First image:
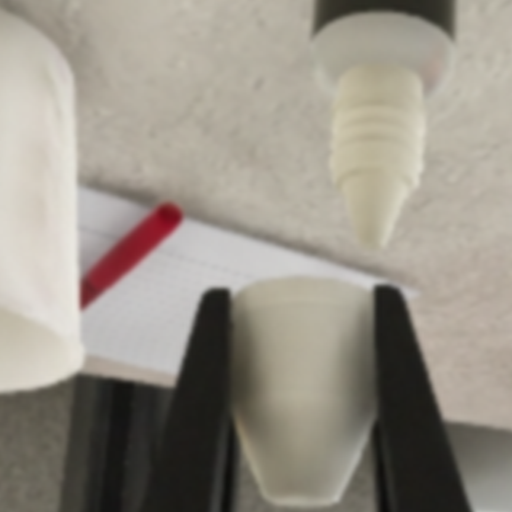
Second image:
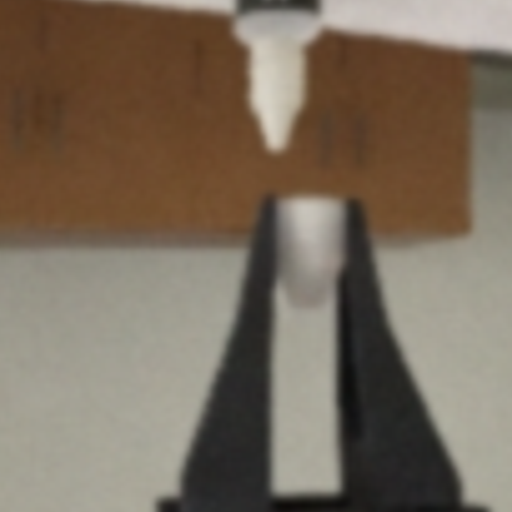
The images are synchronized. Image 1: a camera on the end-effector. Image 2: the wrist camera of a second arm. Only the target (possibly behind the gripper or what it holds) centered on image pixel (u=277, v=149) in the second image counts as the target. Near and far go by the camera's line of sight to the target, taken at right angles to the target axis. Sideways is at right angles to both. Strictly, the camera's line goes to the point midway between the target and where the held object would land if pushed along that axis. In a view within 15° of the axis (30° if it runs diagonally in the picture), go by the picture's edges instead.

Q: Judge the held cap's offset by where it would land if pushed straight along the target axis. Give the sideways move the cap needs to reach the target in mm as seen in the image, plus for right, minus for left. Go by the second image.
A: -7.8 mm

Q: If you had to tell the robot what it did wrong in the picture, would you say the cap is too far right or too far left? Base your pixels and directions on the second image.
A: I'd say it's too far right.

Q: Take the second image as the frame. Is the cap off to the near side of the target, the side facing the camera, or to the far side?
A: far
